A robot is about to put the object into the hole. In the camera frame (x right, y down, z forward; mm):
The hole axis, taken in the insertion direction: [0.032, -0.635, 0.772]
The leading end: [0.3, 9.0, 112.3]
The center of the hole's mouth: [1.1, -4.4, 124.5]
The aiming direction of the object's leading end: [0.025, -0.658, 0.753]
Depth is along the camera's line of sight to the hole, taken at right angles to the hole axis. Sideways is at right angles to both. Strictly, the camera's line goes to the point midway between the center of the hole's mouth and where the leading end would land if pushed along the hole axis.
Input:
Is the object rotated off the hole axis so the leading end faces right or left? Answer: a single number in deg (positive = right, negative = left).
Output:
-1

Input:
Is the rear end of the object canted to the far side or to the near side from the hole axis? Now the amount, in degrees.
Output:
Far side, 2°

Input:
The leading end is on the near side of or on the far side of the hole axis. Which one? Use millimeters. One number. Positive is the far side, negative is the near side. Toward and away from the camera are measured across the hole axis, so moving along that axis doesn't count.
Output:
3
